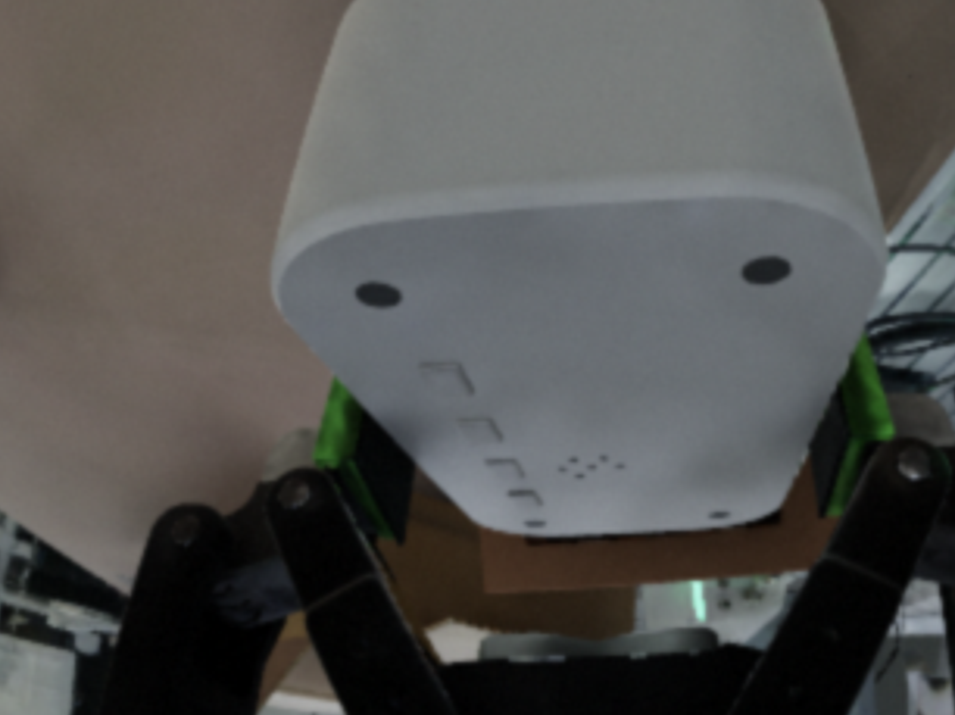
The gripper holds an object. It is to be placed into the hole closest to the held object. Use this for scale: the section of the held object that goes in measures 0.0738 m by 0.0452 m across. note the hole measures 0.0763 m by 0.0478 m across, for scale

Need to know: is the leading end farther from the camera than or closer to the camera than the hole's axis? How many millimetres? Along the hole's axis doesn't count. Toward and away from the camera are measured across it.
closer, 0.9 mm
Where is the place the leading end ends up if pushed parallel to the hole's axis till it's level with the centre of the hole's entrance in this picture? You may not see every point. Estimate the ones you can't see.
[643, 454]
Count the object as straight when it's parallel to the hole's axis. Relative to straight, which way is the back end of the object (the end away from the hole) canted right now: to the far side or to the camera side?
Camera side
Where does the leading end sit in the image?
[627, 451]
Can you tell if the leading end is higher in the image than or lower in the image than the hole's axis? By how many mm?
higher, 0.2 mm
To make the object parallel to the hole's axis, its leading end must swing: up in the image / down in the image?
up
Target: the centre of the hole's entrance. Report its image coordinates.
[640, 454]
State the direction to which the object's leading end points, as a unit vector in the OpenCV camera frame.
[0.01, 0.41, 0.91]
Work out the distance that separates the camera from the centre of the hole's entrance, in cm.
22.0 cm
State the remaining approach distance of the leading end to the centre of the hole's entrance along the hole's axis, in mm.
Hard to tell from this far: probably 2 to 25 mm. A closer look would help.
